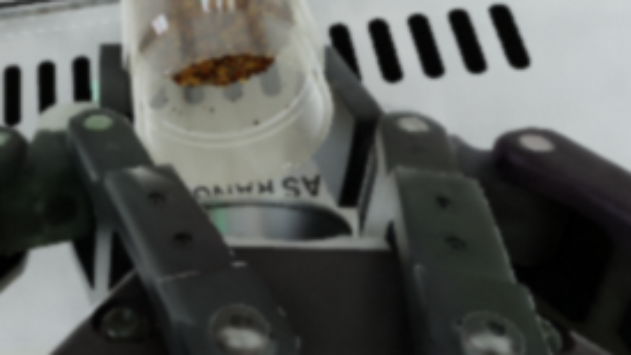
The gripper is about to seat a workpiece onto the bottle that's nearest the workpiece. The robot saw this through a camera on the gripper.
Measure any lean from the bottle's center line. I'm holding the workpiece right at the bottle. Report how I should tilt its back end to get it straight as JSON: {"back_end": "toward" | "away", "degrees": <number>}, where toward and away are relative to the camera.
{"back_end": "toward", "degrees": 13}
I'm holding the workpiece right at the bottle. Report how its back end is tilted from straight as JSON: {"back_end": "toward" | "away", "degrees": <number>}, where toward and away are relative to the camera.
{"back_end": "away", "degrees": 13}
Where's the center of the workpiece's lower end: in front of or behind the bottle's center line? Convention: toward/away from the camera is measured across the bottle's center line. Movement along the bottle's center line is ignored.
Behind
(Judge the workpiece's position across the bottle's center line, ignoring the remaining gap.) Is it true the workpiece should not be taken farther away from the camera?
Yes
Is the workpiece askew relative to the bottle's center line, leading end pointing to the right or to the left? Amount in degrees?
Right, 3°
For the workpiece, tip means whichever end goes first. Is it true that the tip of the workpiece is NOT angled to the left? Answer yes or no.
yes
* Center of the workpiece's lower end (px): (233, 243)
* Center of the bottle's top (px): (233, 123)
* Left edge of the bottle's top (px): (137, 139)
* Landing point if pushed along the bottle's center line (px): (224, 191)
